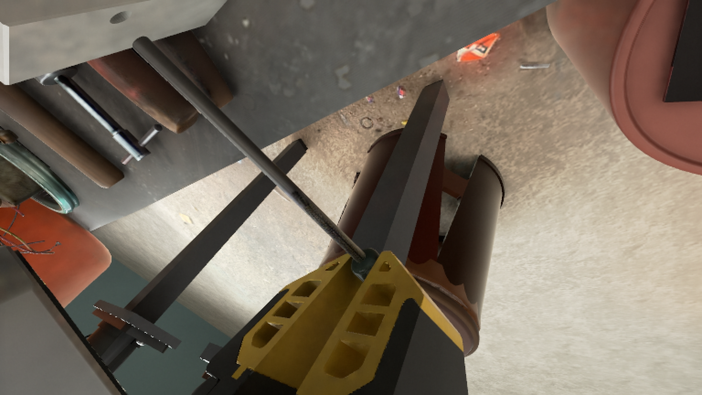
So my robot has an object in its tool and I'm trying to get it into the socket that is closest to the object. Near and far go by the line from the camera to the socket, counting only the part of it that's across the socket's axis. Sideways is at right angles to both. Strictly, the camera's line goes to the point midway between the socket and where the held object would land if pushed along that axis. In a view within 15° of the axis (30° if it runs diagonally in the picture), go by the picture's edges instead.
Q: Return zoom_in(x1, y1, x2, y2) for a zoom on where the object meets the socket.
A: zoom_in(70, 0, 230, 160)
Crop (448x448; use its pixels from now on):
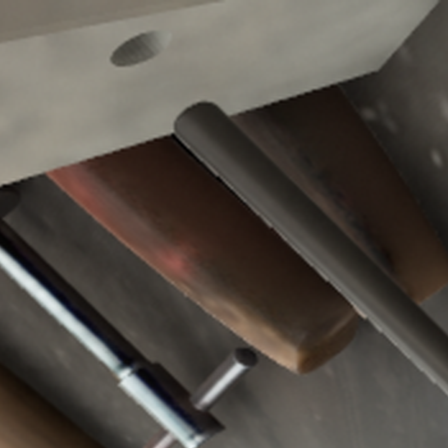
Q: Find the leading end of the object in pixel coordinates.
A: (191, 114)
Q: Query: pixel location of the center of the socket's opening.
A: (141, 48)
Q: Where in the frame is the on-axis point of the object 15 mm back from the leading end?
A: (322, 245)
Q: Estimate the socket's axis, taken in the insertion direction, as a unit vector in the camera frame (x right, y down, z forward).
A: [-0.47, -0.74, -0.48]
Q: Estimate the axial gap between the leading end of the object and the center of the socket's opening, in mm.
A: 7.2
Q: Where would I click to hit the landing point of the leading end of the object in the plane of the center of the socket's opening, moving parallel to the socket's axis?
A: (125, 36)
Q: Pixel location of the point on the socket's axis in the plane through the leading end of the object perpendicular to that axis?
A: (203, 123)
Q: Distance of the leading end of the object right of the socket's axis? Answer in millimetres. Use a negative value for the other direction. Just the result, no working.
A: -0.4
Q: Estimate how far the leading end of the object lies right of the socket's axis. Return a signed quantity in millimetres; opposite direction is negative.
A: -0.4
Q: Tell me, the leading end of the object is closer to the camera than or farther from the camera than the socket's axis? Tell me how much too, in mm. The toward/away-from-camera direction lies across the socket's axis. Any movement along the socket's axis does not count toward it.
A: 4.0 mm closer
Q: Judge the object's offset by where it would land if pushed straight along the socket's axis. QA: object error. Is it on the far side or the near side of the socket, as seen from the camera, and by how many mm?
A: Near side, 4.0 mm
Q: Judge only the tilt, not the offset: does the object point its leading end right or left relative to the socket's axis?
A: left
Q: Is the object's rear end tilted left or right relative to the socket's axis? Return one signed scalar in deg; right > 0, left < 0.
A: 6
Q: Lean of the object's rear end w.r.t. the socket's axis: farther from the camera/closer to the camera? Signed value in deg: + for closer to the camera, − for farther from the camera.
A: 6
